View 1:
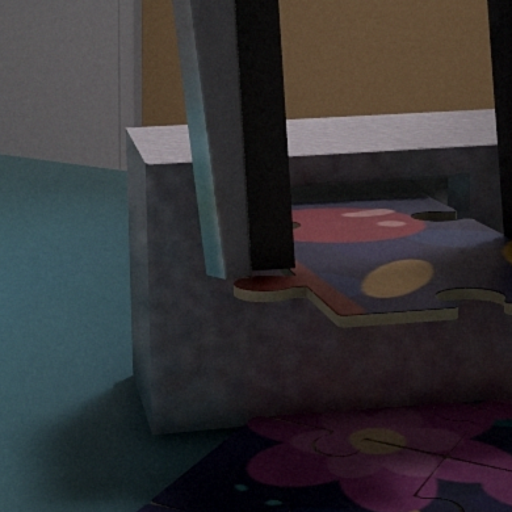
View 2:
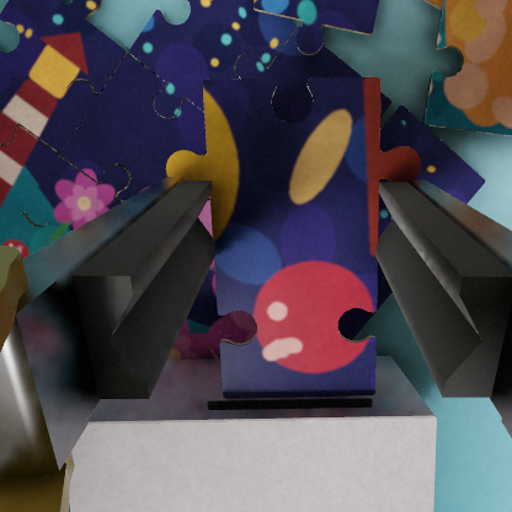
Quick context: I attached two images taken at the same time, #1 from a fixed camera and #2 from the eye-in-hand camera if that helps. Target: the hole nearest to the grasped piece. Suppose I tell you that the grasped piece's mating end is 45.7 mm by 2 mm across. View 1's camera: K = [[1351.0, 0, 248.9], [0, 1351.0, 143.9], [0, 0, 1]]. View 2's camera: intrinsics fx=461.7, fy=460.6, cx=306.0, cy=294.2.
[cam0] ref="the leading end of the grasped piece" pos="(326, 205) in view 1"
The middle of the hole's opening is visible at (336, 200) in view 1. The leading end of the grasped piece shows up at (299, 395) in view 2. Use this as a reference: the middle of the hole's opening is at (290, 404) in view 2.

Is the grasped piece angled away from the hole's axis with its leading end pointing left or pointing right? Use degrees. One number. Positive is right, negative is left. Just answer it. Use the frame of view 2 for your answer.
1

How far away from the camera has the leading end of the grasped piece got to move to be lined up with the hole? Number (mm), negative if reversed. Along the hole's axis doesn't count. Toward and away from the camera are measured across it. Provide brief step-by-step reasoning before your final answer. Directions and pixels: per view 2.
View 2: leading end at (299, 395), hole at (290, 404)
View 1: leading end at (326, 205), hole at (336, 200)
Let g be the gap along the axis, d the offset away from view 2's camera, and s the offset to the right in view 2
s ≈ 2.8 mm
In view 2 it looks 2.3 mm out along the axis: 0.93 g + 0.37 d = 2.3
In view 1 it looks 2.2 mm across the axis (down is positive): 0.69 d + 0.72 s = 2.2
Solving: g = 2.4 mm, d = 0.3 mm
Answer: -0.3
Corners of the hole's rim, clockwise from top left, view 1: (220, 191), (448, 177), (447, 209), (220, 224)
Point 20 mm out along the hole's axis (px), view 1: (362, 226)
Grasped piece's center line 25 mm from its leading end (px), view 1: (360, 228)
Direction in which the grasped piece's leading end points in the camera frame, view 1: [-0.21, -0.14, 0.97]
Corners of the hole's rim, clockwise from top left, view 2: (207, 401), (372, 398), (376, 407), (202, 410)
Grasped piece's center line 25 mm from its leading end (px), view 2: (297, 316)
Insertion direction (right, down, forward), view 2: [0.01, 0.99, 0.14]
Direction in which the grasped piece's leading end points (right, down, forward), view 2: [0.02, 0.97, 0.23]
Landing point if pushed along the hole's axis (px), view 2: (299, 403)
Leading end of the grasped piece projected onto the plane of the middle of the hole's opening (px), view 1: (323, 202)

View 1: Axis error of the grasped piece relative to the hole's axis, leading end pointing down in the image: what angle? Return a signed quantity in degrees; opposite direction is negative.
5

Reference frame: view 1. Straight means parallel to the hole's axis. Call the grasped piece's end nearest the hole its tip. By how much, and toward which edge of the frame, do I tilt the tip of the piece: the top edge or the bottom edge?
5° toward the top edge
